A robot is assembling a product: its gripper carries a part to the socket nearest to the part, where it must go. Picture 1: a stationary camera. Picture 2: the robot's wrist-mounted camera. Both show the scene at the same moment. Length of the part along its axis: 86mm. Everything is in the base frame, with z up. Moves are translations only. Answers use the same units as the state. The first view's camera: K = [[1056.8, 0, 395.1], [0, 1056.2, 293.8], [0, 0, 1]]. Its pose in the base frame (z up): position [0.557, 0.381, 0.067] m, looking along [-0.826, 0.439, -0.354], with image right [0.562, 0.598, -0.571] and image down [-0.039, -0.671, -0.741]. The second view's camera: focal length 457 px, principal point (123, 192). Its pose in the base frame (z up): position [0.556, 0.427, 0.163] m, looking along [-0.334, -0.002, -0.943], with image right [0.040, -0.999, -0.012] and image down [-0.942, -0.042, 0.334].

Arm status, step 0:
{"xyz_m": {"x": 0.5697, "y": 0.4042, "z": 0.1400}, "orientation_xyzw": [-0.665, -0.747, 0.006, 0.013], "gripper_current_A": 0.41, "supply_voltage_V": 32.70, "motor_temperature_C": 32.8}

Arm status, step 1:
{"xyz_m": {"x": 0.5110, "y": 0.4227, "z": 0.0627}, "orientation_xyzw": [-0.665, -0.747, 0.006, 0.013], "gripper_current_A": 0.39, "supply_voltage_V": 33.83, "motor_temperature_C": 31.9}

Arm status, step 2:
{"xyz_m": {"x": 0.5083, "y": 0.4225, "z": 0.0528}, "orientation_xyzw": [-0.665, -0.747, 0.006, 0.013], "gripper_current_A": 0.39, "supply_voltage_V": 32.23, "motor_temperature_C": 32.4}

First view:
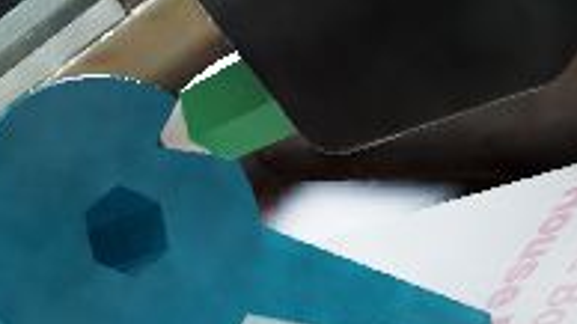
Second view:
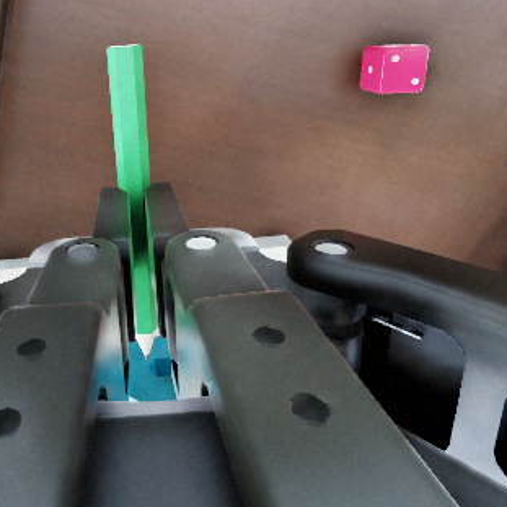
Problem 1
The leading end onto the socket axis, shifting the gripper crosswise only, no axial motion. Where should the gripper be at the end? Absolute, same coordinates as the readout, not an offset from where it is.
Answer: {"x": 0.5088, "y": 0.4182, "z": 0.0478}
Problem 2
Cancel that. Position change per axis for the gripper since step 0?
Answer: {"x": -0.0614, "y": 0.0183, "z": -0.0872}
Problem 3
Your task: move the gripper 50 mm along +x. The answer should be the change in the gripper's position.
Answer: {"x": 0.0500, "y": 0.0000, "z": 0.0000}
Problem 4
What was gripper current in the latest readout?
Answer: 0.39 A
